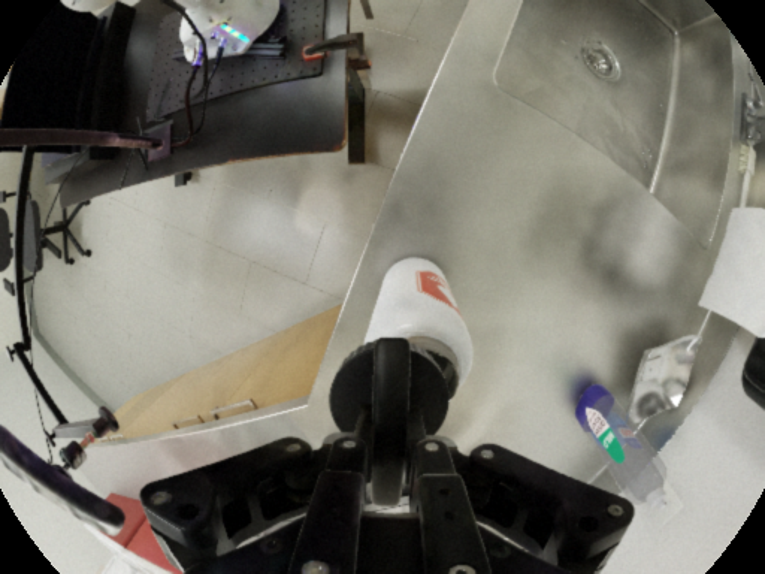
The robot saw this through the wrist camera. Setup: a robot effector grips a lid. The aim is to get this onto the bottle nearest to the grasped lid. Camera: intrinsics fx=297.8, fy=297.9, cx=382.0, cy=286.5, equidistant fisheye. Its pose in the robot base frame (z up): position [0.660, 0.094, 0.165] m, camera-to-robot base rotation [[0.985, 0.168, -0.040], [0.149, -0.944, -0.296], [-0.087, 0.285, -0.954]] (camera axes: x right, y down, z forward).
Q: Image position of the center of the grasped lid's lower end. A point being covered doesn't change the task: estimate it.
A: (389, 391)
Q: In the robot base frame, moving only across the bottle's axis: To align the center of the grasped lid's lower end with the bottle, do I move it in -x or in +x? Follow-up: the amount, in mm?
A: 20.5 mm +x
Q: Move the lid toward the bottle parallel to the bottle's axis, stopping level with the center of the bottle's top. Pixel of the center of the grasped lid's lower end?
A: (391, 373)
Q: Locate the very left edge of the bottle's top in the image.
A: (377, 383)
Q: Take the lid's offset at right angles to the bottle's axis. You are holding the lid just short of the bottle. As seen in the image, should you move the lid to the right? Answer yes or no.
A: Yes
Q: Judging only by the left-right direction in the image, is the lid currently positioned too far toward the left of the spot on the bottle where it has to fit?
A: Yes
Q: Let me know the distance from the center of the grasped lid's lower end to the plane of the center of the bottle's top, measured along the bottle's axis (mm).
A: 21.1
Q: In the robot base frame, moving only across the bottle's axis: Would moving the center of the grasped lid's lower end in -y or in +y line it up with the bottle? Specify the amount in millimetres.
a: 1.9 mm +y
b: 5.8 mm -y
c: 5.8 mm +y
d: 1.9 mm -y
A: b
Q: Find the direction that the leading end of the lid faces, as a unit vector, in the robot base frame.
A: [-0.03, -0.26, -0.96]
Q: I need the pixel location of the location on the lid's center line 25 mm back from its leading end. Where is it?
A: (389, 408)
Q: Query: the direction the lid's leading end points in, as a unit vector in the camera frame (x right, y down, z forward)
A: [0.01, -0.03, 1.00]
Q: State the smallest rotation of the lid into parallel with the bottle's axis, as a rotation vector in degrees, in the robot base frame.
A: [15, -2, 0]
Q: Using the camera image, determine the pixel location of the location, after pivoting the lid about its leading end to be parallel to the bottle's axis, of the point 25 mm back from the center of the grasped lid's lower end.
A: (385, 417)
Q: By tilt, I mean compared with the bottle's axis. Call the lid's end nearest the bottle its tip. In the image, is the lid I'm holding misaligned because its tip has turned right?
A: No
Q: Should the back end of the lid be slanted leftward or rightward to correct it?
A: It should be slanted leftward.
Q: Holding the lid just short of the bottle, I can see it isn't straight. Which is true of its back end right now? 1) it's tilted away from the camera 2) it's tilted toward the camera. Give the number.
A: 2
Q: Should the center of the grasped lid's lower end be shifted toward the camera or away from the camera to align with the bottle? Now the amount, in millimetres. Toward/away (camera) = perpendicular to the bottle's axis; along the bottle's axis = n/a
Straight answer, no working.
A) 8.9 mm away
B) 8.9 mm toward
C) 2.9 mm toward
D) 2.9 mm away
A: A
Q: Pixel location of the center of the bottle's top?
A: (418, 384)
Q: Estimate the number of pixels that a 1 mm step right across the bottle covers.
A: 1.4
